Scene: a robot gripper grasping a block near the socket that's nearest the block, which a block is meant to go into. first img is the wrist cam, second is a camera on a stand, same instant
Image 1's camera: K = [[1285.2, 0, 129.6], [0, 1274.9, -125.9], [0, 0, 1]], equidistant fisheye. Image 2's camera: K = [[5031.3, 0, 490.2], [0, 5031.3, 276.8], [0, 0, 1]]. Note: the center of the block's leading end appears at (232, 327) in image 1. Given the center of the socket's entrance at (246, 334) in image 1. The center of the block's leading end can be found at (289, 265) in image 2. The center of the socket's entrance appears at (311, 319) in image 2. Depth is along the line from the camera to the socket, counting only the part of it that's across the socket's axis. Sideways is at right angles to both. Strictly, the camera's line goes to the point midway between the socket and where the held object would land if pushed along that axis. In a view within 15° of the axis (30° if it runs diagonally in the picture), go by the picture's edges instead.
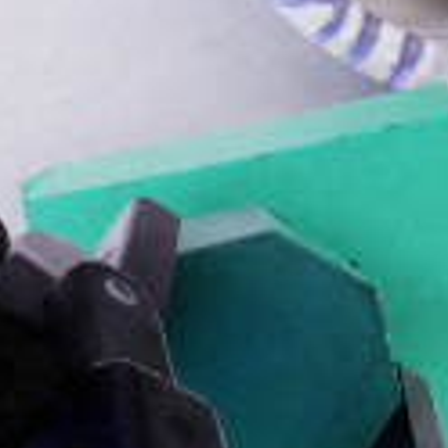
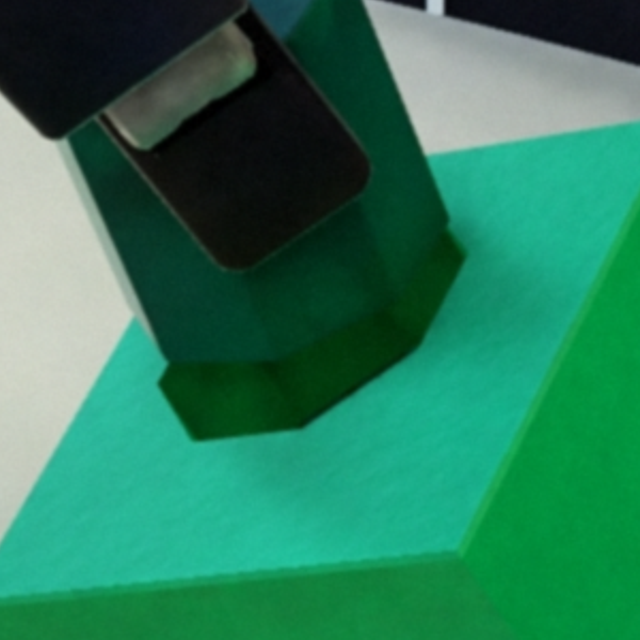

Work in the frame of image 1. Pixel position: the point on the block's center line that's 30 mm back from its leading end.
(244, 367)
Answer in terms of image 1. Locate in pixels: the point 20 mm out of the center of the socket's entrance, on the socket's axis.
(239, 374)
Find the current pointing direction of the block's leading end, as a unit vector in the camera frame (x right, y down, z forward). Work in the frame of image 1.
[0.02, 0.16, 0.99]
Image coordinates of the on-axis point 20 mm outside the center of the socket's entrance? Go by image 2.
(230, 200)
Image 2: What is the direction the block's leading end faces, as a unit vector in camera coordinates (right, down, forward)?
[0.31, 0.79, 0.52]
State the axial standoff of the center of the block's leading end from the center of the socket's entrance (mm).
6.1 mm
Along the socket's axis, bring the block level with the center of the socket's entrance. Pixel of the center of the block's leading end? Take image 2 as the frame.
(313, 301)
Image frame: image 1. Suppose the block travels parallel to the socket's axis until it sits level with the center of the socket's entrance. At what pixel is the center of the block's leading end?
(234, 316)
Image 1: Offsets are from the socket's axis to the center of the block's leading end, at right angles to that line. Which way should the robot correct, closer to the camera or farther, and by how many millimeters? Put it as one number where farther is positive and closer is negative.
+2.7 mm
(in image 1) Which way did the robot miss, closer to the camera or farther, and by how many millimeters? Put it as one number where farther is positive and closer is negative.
-2.7 mm
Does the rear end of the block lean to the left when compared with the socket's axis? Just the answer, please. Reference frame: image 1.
no
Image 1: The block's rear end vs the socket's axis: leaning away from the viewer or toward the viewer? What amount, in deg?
toward, 8°
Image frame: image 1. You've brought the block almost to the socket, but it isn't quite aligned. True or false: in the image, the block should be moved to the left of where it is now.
False
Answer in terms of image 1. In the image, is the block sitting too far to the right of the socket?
No
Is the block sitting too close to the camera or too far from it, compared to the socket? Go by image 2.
Too far
